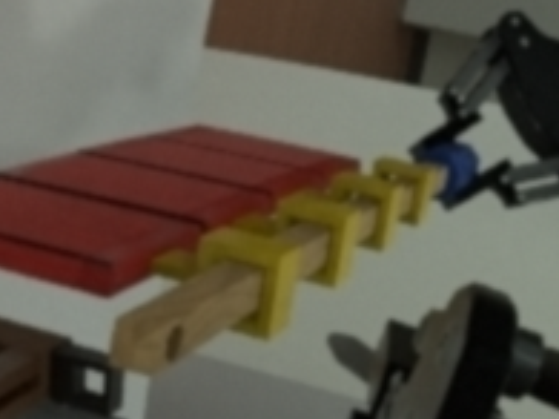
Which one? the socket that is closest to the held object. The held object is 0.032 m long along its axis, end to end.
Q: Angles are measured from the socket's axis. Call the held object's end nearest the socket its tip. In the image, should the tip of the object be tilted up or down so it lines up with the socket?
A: down
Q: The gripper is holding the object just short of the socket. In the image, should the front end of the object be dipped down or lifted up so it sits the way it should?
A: down
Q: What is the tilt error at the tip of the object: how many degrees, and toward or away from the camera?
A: 17.5° away from the camera
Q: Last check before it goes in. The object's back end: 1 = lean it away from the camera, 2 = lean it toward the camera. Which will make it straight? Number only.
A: 1
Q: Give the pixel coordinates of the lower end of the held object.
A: (329, 337)
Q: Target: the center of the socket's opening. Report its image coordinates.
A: (174, 342)
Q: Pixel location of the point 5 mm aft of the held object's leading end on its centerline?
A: (350, 352)
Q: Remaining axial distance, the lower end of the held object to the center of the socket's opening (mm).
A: 27 mm
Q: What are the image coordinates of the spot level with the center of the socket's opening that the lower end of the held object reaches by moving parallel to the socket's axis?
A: (188, 300)
